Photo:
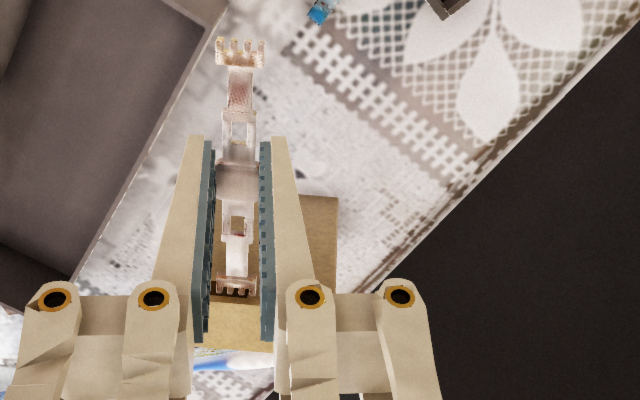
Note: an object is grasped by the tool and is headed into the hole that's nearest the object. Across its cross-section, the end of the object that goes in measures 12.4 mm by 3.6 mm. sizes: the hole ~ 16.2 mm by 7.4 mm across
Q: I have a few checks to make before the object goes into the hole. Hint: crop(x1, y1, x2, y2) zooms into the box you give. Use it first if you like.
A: crop(140, 170, 310, 340)
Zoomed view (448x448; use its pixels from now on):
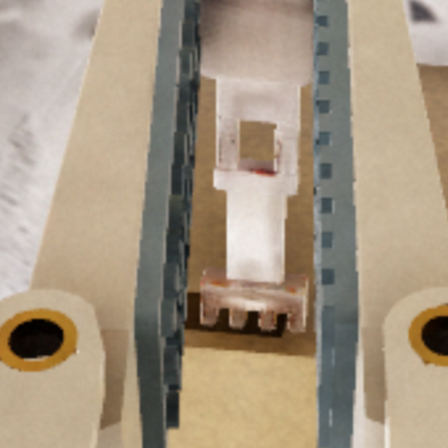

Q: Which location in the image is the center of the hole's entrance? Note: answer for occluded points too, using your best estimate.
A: (220, 313)

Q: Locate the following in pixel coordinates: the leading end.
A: (253, 321)

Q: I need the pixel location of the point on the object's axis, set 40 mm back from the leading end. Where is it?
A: (259, 34)

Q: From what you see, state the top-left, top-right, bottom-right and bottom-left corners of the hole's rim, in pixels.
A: (160, 289), (290, 300), (282, 337), (148, 326)

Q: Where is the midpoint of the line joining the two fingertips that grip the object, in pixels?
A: (256, 4)

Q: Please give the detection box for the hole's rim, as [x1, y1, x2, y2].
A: [148, 289, 290, 337]

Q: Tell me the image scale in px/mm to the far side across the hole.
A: 5.1

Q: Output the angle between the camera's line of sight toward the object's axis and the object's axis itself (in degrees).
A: 51°

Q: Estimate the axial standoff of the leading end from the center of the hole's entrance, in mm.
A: 0.6 mm

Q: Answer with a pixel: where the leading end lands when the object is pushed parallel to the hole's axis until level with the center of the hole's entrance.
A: (253, 325)

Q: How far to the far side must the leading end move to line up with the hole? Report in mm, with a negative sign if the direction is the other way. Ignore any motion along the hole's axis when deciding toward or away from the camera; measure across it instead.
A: 2.4

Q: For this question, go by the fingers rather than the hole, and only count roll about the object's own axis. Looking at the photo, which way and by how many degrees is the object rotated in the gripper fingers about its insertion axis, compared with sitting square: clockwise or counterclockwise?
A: clockwise, 8°

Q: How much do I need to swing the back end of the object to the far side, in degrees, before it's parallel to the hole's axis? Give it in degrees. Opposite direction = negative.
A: 0
